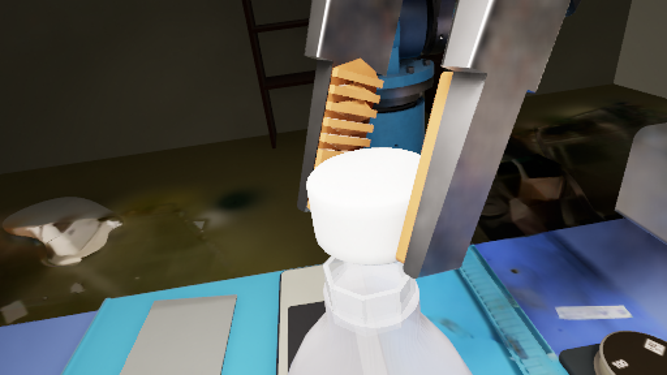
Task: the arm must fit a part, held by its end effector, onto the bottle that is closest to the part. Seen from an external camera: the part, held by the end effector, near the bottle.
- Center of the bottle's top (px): (368, 266)
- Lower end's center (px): (375, 229)
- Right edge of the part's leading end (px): (436, 223)
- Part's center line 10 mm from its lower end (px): (372, 194)
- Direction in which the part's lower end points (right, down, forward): [0.13, 0.88, 0.46]
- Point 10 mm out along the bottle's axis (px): (365, 235)
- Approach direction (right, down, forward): [0.12, 0.88, 0.46]
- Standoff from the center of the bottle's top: 0.012 m
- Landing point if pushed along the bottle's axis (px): (378, 267)
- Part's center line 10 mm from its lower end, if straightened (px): (372, 194)

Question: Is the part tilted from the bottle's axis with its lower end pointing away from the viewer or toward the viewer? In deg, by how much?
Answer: Toward, 0.1 degrees

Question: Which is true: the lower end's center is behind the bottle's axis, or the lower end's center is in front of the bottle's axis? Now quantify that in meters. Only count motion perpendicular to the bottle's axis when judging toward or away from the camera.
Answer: In front, 0.001 m

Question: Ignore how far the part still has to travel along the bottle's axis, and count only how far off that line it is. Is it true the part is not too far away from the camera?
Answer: Yes
